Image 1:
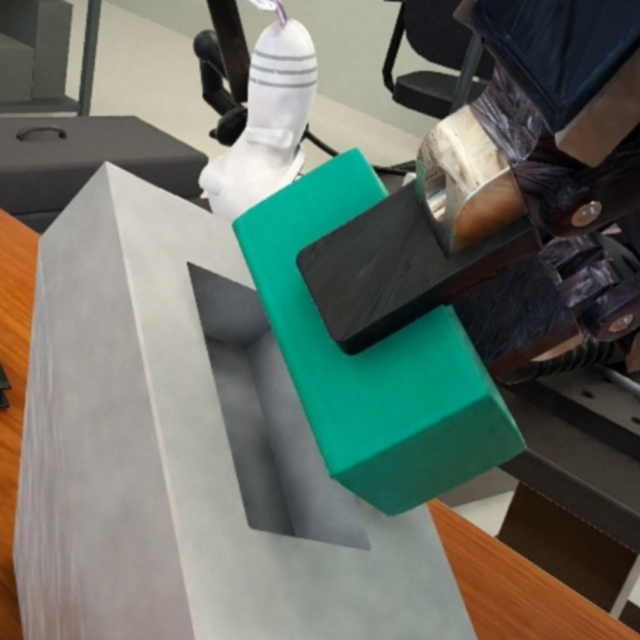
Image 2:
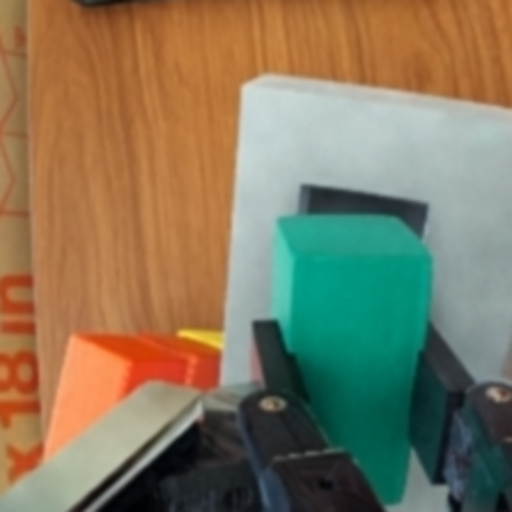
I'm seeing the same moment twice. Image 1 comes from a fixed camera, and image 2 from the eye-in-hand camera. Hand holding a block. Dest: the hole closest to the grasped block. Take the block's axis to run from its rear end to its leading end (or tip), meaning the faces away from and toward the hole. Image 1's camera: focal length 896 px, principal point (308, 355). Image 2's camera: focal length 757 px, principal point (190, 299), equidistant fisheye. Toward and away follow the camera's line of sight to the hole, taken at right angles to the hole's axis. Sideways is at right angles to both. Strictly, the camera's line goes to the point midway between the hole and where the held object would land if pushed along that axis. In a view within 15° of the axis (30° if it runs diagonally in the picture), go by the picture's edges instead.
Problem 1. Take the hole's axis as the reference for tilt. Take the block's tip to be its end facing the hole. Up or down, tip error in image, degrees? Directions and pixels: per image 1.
Up 9°
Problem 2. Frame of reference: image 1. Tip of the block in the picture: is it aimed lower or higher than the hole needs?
higher
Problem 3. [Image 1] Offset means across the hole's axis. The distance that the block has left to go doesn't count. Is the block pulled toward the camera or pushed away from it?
pulled
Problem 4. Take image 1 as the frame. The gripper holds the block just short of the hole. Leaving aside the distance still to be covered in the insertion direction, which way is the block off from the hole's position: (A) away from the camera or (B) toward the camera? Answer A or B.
B
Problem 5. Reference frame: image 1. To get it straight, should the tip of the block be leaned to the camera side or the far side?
Lean it 16° to the far side.
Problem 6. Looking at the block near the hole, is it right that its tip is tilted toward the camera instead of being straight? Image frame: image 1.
Yes
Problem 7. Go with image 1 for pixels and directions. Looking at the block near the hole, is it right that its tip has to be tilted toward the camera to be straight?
No
